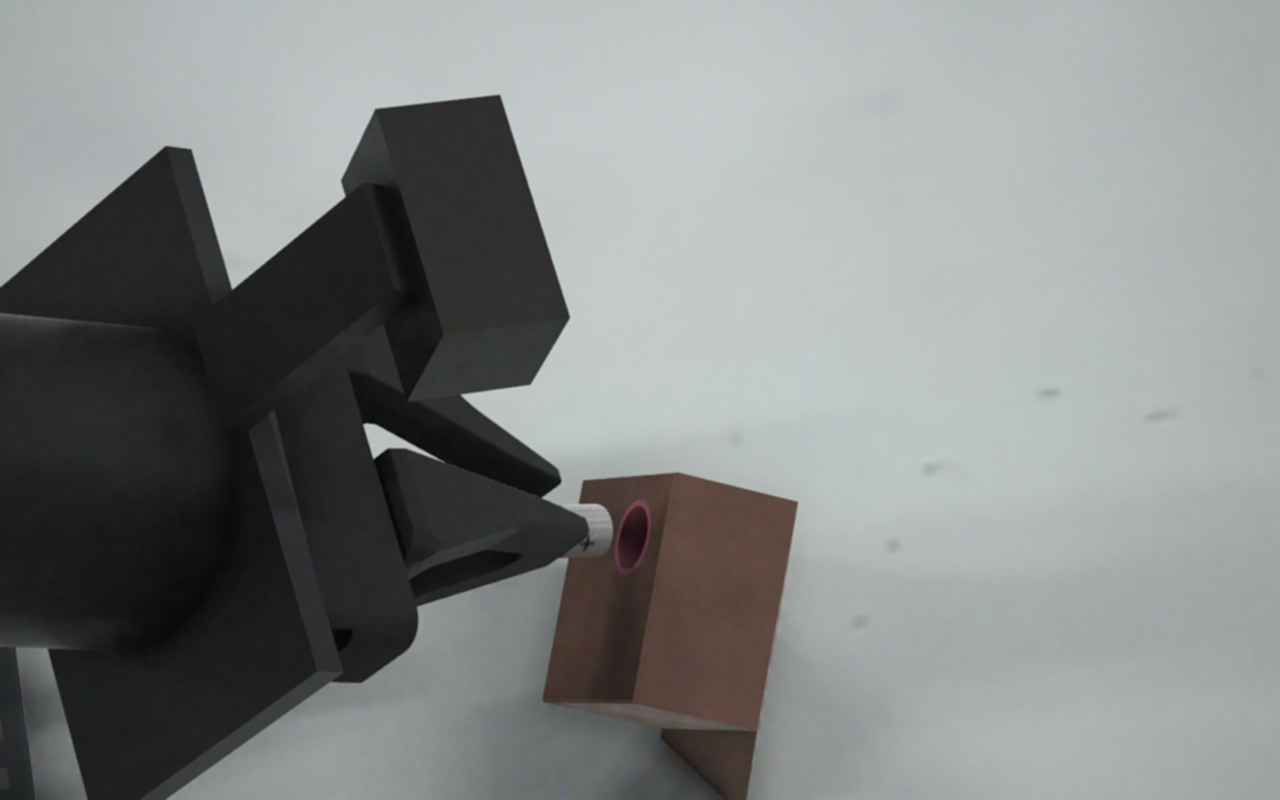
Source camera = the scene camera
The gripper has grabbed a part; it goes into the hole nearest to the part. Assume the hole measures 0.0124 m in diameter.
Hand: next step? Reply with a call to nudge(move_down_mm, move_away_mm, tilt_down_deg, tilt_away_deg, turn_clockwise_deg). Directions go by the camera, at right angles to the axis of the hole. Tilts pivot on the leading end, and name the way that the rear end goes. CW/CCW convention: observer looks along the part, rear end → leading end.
nudge(-0.1, 0.2, -12, 13, 0)
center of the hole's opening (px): (632,537)
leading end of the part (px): (601,530)
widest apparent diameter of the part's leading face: 53 px
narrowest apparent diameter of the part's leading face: 31 px
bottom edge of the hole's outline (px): (625,568)
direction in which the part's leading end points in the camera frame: [0.80, 0.00, 0.60]
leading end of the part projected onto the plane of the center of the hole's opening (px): (633,538)
